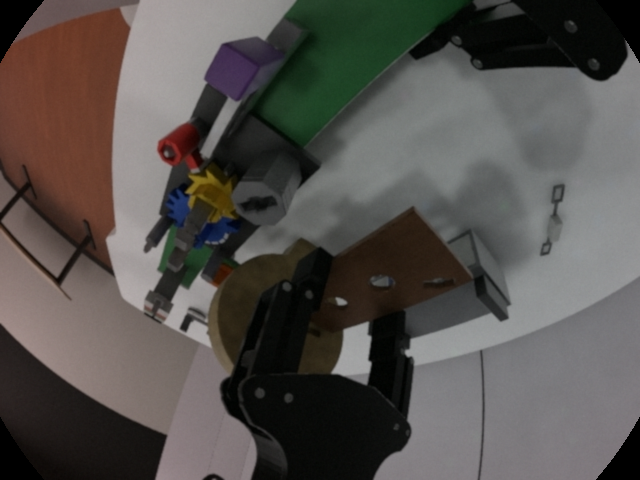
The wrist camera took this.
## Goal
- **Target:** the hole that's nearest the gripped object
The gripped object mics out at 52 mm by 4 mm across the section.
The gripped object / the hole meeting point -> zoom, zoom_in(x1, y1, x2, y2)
zoom_in(200, 190, 470, 460)
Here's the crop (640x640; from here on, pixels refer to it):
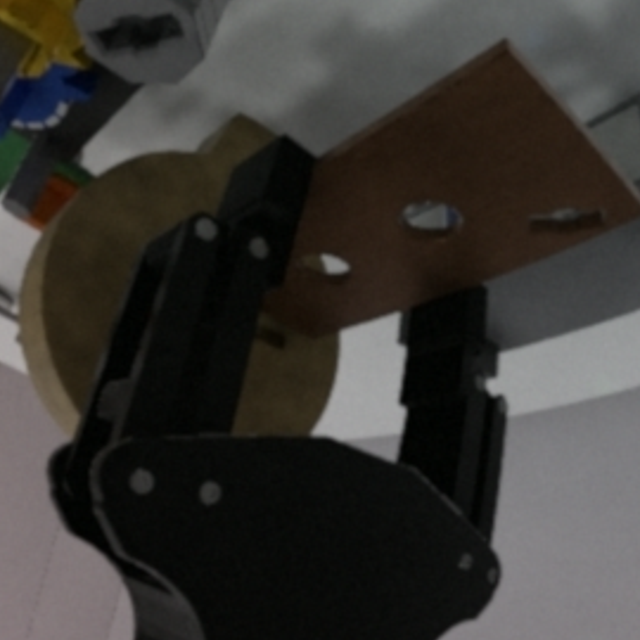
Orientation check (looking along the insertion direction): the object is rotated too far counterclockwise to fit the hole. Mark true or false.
False
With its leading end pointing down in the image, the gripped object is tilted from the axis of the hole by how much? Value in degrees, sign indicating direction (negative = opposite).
1
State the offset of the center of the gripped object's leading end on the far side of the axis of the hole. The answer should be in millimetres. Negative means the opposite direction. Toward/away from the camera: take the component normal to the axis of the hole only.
7.6
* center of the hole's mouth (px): [212, 310]
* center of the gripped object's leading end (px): [245, 296]
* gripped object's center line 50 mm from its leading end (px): [375, 241]
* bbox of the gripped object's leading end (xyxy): [167, 245, 314, 340]
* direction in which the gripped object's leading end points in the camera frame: [-0.62, 0.45, 0.64]
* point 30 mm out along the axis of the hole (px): [277, 286]
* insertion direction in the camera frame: [-0.61, 0.43, 0.66]
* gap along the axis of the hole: 6.8 mm
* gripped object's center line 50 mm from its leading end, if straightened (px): [374, 246]
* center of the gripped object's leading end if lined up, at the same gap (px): [225, 305]
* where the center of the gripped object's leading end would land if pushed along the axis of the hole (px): [232, 301]
